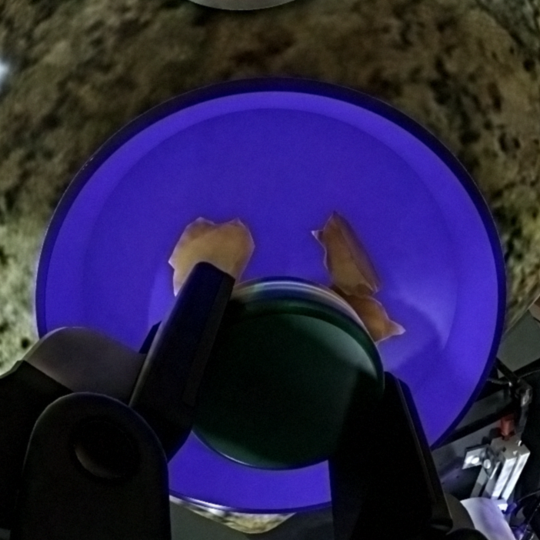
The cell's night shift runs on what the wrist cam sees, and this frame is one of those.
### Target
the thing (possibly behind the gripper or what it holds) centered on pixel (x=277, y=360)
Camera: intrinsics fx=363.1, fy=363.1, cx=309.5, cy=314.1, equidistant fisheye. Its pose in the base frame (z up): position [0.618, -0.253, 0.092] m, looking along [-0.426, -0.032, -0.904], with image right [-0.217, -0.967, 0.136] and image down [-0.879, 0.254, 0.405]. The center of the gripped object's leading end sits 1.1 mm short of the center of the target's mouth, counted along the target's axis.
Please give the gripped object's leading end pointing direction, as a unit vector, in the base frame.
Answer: [-0.01, 0.00, -1.00]
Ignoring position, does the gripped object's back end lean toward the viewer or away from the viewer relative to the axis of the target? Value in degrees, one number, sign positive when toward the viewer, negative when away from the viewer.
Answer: +1
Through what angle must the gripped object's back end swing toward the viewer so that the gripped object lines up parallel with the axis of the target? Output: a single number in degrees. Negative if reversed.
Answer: -1
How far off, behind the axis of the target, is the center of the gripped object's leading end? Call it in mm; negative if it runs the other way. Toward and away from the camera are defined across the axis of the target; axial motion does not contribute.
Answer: +0.1
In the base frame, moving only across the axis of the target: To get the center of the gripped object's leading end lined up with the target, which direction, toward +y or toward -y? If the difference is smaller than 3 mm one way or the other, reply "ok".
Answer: ok
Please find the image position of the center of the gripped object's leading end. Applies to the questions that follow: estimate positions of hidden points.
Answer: (278, 363)
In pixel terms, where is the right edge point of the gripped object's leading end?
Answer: (367, 352)
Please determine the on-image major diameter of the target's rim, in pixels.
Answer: 453 px
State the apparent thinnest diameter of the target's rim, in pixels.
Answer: 416 px
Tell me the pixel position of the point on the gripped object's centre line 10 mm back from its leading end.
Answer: (281, 390)
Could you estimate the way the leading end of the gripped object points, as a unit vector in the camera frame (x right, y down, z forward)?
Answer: [-0.13, -0.40, 0.91]
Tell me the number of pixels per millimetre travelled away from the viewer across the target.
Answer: 3.9
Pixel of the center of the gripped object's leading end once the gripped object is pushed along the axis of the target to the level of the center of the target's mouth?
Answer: (278, 360)
